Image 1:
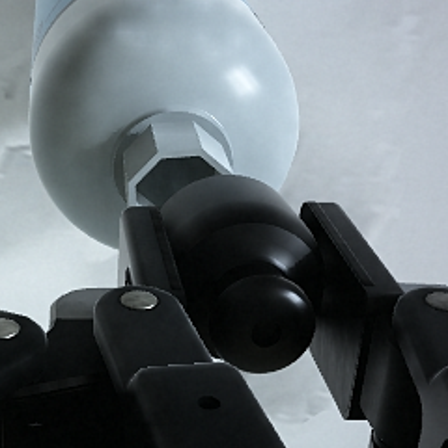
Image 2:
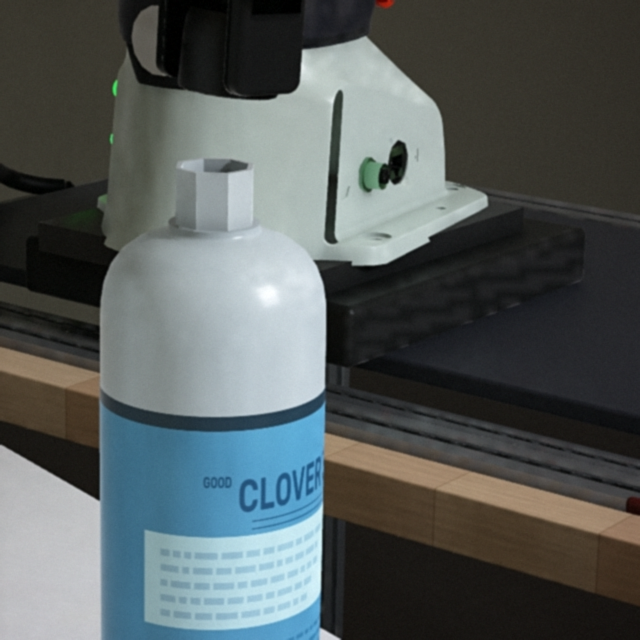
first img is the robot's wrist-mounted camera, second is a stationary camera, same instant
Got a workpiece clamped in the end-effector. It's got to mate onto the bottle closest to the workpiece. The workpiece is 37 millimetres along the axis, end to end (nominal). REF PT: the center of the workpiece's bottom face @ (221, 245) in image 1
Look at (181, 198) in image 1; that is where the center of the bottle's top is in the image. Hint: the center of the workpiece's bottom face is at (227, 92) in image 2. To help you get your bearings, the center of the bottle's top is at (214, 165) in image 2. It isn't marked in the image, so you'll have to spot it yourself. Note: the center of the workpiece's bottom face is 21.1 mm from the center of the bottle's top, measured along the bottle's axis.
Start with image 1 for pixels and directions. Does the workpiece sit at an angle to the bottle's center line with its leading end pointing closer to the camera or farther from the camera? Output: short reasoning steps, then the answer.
If it were straight, the workpiece would be seen about 29° from end-on
It's seen about 23° from end-on
Its back end leans 29 - 23 = 6° closer to the camera, so its leading end points farther from the camera
Answer: farther

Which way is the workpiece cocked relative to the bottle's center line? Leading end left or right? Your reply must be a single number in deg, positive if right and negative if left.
-3
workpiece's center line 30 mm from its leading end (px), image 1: (256, 314)
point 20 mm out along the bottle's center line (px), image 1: (193, 244)
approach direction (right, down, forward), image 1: [0.02, -0.48, 0.87]
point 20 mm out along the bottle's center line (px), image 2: (215, 94)
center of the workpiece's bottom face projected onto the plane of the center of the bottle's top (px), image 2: (226, 168)
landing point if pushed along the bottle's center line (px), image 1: (205, 196)

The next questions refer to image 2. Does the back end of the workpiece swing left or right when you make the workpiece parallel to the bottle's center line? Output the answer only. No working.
left

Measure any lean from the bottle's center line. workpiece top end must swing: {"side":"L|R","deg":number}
{"side":"L","deg":6}

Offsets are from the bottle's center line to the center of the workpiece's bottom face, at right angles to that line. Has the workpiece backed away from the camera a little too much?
No

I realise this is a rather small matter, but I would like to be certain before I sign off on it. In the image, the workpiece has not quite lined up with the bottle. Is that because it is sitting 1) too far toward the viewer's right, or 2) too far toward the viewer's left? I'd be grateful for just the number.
1

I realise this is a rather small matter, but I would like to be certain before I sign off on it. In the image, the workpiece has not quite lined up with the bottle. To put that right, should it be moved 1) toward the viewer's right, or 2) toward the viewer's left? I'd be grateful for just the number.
2

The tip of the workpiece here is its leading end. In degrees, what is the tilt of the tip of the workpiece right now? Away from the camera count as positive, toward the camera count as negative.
-3°

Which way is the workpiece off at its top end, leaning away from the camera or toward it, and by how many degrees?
Away from the camera, 3°
